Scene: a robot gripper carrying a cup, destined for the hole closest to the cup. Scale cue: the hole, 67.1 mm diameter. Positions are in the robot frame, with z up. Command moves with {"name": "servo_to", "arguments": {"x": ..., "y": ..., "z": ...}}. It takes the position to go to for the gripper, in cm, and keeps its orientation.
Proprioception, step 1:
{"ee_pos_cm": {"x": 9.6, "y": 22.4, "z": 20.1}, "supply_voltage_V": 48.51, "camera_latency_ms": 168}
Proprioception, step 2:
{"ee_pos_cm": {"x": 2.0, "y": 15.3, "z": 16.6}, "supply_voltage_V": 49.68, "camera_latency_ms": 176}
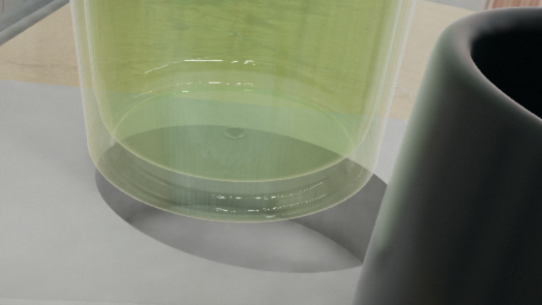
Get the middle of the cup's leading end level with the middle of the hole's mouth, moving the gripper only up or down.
{"name": "servo_to", "arguments": {"x": 2.0, "y": 15.3, "z": 15.9}}

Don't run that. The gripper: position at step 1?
{"x": 9.6, "y": 22.4, "z": 20.1}
